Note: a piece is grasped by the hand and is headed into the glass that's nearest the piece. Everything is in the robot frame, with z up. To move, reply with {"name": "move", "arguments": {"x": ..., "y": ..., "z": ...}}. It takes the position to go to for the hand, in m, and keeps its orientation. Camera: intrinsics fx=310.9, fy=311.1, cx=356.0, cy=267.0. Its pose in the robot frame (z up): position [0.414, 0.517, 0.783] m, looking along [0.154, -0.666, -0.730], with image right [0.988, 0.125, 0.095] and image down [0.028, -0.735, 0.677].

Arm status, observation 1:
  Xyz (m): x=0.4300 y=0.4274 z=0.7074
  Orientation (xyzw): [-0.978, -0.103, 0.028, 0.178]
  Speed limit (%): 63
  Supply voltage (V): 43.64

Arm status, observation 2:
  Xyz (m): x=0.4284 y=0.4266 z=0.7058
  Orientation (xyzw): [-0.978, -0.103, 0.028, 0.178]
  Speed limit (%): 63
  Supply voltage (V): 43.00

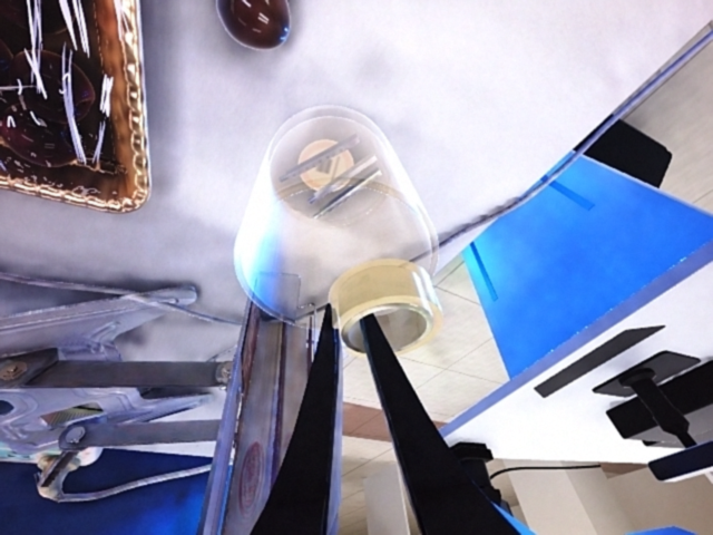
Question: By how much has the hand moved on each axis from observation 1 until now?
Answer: x=-0.0016 y=-0.0008 z=-0.0016
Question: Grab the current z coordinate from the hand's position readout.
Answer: 0.7058 m
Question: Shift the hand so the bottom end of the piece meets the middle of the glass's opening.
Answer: {"name": "move", "arguments": {"x": 0.4120, "y": 0.4331, "z": 0.6989}}
